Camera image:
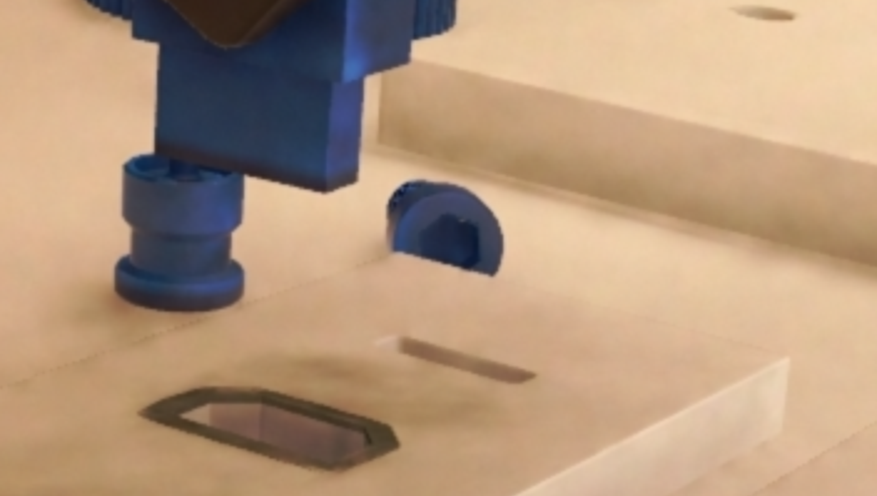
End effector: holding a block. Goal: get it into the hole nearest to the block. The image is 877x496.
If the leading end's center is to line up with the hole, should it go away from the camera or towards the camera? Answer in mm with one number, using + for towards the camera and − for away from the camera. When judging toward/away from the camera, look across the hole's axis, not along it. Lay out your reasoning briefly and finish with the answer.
Leading end at (265, 164), hole at (280, 424)
Gap along the axis ≈ 23.9 mm
Pushed straight in, it lands at (253, 417)
Its miss has a component of 5.7 px away from the camera
Scale that way ≈ 3.76 px/mm
Offset = 5.7 / 3.76 = 1.5 mm
Final answer: 1.5

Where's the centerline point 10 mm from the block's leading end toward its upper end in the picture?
(271, 54)

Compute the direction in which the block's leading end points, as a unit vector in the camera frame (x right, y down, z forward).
[-0.12, 0.93, 0.34]
